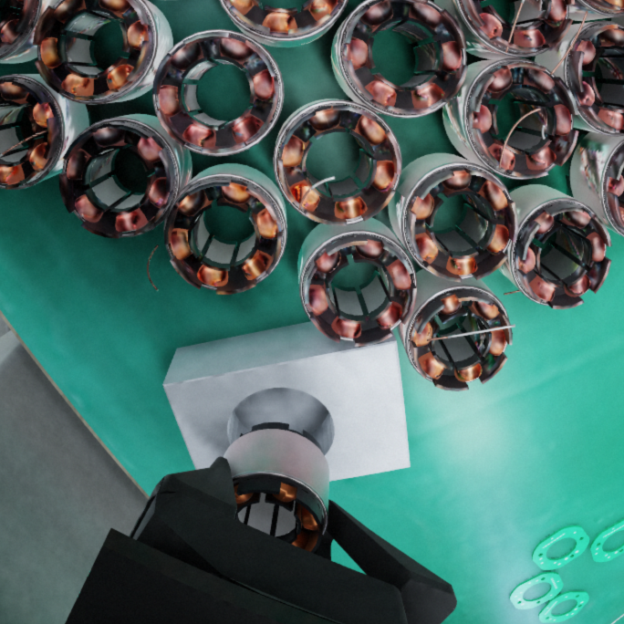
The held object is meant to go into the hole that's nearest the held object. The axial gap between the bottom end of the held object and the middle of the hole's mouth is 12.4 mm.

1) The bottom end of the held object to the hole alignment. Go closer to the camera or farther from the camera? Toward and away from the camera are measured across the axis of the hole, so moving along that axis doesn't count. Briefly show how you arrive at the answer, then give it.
Leading end at (276, 462), hole at (280, 433)
Gap along the axis ≈ 12.4 mm
Pushed straight in, it lands at (277, 444)
Its miss has a component of 11.1 px farther from the camera
Scale that way ≈ 1.82 px/mm
Offset = 11.1 / 1.82 = 6.1 mm
=> closer
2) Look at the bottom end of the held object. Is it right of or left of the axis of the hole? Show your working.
Leading end at (276, 462), hole at (280, 433)
Gap along the axis ≈ 12.4 mm
Pushed straight in, it lands at (277, 444)
Its miss has a component of 3.0 px left
Scale that way ≈ 2.3 px/mm
Offset = 3.0 / 2.3 = 1.3 mm
=> left
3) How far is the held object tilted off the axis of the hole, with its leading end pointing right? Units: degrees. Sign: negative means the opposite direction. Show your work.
Leading end at (276, 462)
30 mm back along its center line: (269, 511)
If it were straight, that would be at (274, 513)
The difference has a component of 5.9 px left
At about 2.67 px/mm, that's 5.9 / 2.67 = 2.2 mm
Its rear end leans asin(2.2 / 30) = 4° that way, so its leading end points right
=> 4
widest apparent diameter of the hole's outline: 107 px
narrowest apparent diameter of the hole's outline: 86 px
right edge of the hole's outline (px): (334, 434)
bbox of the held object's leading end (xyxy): [229, 422, 325, 498]
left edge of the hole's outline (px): (227, 431)
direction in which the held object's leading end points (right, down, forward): [0.15, -0.46, 0.88]
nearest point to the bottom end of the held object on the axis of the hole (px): (280, 451)
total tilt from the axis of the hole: 5°
